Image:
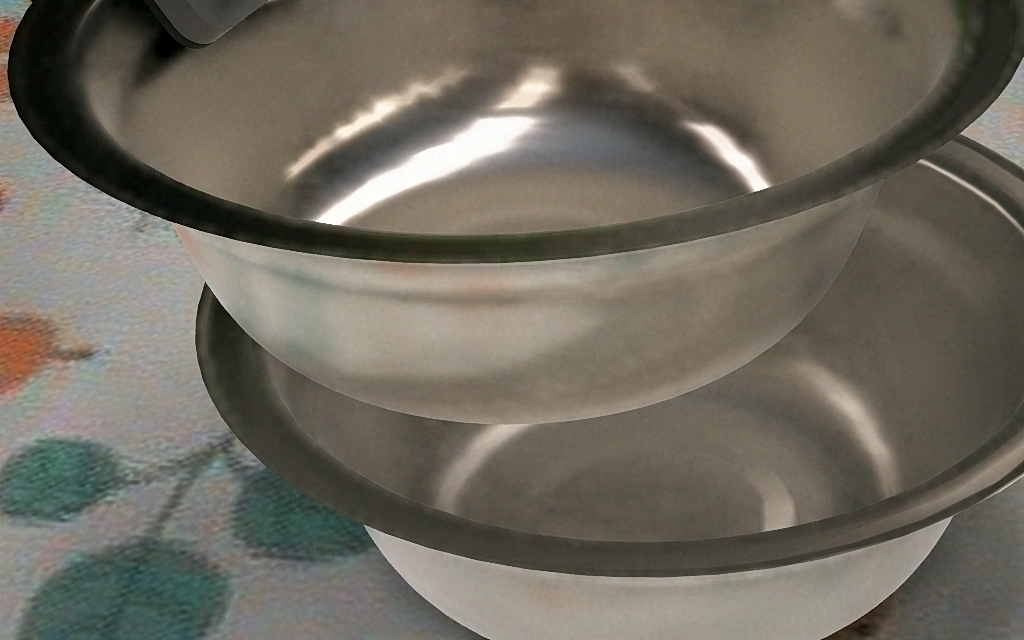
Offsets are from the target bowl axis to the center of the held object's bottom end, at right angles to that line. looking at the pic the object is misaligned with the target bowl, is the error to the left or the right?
to the left

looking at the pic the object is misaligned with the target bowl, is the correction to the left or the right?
to the right

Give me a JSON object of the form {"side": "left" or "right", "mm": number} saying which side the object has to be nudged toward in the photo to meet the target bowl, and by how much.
{"side": "right", "mm": 17.6}

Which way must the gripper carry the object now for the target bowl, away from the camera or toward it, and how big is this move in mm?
Away from the camera, 4.0 mm.

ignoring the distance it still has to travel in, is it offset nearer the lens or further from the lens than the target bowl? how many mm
nearer the lens, 4.0 mm

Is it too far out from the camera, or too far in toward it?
Too far in toward the camera, 4.0 mm.
